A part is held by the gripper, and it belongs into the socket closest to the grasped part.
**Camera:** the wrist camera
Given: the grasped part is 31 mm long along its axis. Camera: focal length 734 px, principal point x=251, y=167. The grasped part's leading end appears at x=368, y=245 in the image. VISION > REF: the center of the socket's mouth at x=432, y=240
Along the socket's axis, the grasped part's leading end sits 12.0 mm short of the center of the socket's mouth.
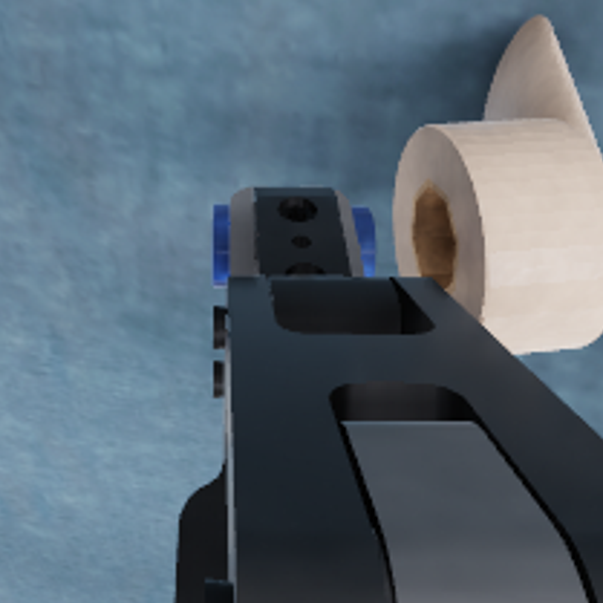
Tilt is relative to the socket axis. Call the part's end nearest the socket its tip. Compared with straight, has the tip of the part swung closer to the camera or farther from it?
closer

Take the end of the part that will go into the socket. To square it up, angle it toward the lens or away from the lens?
Away from the lens

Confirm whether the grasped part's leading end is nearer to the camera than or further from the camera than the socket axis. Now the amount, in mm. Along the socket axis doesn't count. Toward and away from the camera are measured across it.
further, 3.8 mm

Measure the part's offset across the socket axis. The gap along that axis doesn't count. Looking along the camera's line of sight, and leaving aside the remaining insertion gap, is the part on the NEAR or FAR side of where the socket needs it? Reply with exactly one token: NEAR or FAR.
FAR

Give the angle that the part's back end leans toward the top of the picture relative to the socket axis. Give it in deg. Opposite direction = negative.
4
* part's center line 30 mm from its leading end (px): x=218, y=245
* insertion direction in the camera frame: [0.99, -0.06, 0.15]
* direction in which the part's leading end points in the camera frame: [1.00, 0.00, 0.05]
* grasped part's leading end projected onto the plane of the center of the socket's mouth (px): x=425, y=240
